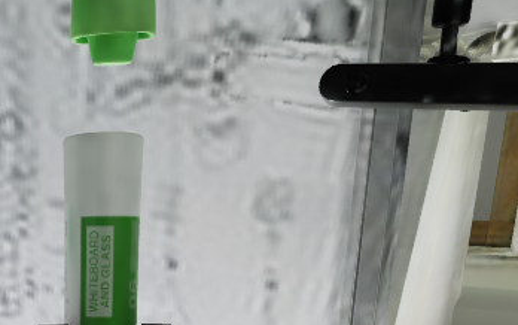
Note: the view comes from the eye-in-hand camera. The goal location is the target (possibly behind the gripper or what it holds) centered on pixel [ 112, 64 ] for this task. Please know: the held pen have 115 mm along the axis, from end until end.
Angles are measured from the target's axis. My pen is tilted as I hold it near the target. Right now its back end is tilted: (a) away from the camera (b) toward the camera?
b
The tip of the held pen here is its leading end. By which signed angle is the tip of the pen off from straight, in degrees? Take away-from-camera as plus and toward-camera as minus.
+9°
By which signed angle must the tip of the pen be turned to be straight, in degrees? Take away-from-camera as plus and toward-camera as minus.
-9°
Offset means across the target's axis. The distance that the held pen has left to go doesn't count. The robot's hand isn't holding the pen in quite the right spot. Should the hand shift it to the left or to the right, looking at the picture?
It should shift it to the right.
